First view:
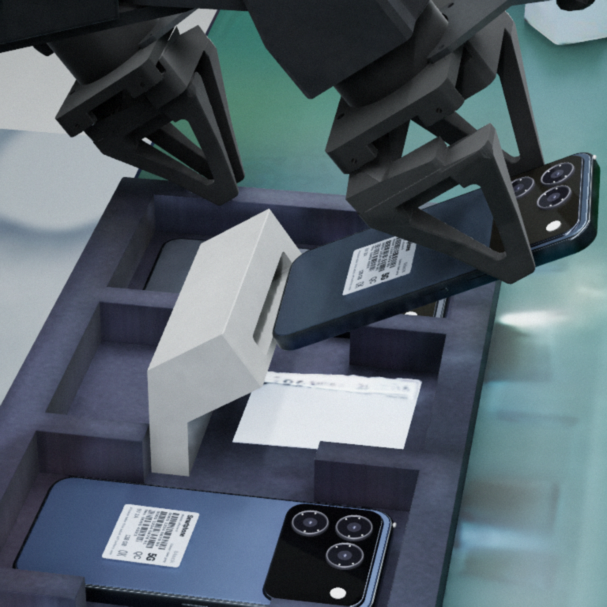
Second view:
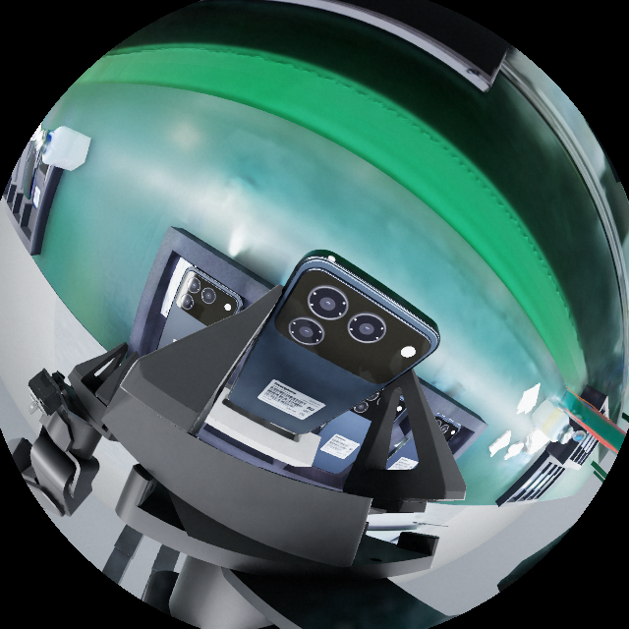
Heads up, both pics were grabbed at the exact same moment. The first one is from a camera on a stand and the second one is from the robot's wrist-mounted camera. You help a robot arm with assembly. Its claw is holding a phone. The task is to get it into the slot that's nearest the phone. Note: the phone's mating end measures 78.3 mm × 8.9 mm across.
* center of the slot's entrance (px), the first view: (274, 301)
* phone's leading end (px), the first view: (283, 305)
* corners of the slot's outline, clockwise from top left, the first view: (282, 249), (296, 268), (265, 356), (251, 337)
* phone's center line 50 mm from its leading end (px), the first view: (376, 271)
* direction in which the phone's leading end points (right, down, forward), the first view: [-0.88, 0.32, 0.35]
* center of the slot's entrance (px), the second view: (262, 419)
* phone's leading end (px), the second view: (266, 416)
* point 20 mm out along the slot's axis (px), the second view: (269, 416)
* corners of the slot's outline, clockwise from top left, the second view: (226, 392), (303, 432), (298, 443), (220, 403)
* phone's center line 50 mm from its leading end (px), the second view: (286, 397)
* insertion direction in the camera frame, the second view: [-0.45, 0.55, 0.70]
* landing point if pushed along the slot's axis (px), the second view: (265, 417)
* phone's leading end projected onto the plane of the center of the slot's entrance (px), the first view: (278, 308)
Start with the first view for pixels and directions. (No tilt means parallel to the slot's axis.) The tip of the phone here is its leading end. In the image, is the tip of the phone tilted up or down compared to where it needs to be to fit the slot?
up
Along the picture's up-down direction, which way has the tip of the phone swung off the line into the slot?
Upward
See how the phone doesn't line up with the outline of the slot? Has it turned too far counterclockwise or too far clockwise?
counterclockwise
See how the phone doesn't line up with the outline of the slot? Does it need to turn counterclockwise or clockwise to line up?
clockwise
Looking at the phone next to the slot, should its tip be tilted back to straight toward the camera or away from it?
Its tip should be tilted back away from the camera.
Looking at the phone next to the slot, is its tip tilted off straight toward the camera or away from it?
Its tip is tilted off toward the camera.
